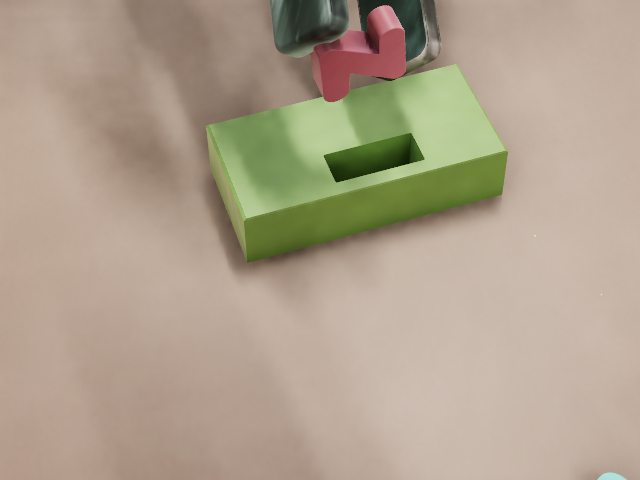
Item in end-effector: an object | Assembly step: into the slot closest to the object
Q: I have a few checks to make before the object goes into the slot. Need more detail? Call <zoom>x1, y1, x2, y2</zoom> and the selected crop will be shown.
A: <zoom>200, 0, 480, 280</zoom>
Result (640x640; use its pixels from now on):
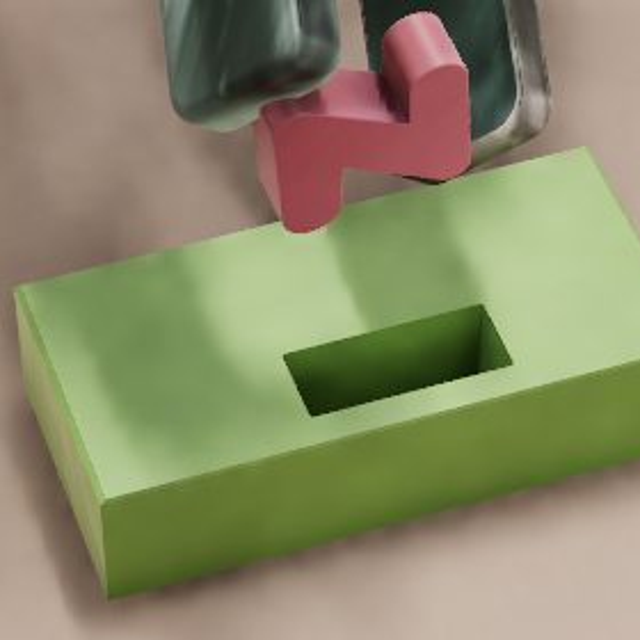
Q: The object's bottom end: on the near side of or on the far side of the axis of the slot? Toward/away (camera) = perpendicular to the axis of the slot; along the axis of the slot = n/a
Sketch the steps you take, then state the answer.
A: Bottom at (365, 183), slot at (397, 359)
Gap along the axis ≈ 24.8 mm
Pushed straight in, it lands at (363, 326)
Its miss has a component of 32.5 px to the far side
Scale that way ≈ 5.89 px/mm
Offset = 32.5 / 5.89 = 5.5 mm
Answer: Far side
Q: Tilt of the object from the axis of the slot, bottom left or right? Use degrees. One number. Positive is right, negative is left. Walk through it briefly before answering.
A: Bottom at (365, 183)
20 mm back along its center line: (359, 77)
If it were straight, that would be at (367, 56)
The difference has a component of 8.0 px left
At about 8.79 px/mm, that's 8.0 / 8.79 = 0.9 mm
Its back end leans asin(0.9 / 20) = 3° that way, so its bottom points right
Answer: 3
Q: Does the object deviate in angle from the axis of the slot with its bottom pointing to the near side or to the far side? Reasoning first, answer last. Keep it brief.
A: If it were straight, the object would be seen about 46° from end-on
It's seen about 37° from end-on
Its back end leans 46 - 37 = 9° to the near side, so its bottom points to the far side
Answer: Far side
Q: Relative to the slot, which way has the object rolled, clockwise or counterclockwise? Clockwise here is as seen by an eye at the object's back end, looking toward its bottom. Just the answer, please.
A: Counterclockwise
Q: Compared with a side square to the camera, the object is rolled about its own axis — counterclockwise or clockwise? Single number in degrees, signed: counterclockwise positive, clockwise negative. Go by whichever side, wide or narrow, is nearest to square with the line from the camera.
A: 19
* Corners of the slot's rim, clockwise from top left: (281, 354), (482, 303), (515, 364), (310, 418)
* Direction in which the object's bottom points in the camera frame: [0.06, 0.50, 0.86]
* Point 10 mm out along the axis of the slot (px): (399, 303)
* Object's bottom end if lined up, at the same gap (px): (402, 216)
